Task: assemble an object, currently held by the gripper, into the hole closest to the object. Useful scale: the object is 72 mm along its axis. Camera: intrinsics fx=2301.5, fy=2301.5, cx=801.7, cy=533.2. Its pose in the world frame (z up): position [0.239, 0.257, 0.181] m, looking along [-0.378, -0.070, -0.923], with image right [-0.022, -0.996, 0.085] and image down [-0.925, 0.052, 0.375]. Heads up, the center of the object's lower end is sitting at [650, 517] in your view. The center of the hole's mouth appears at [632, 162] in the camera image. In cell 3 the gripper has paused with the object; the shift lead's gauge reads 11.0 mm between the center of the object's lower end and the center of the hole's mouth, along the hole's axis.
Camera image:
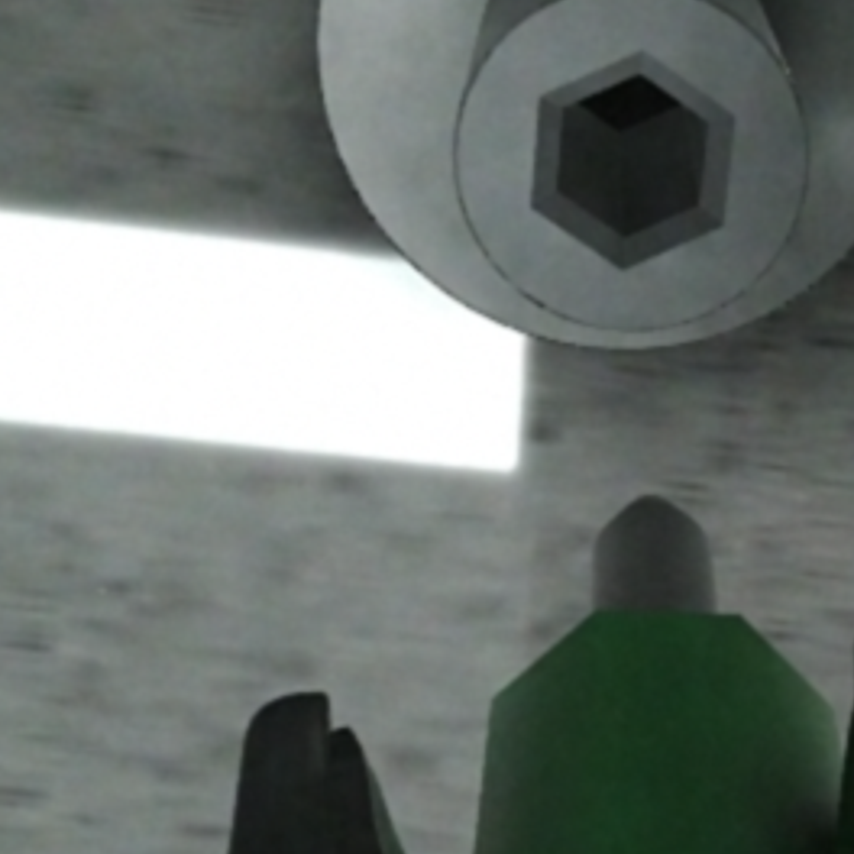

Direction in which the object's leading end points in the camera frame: [-0.08, -0.37, 0.93]
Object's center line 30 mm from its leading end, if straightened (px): [665, 746]
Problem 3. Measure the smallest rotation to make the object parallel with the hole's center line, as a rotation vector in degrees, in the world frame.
[1, 0, 0]
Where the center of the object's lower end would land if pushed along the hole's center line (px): [646, 454]
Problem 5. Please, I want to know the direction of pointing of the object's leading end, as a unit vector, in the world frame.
[0.00, -0.01, -1.00]
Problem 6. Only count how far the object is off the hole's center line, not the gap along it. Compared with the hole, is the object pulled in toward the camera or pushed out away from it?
Pushed out
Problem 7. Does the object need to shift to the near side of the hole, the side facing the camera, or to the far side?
near
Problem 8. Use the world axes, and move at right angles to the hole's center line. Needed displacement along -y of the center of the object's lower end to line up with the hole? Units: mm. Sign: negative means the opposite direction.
0.1
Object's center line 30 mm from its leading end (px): [659, 744]
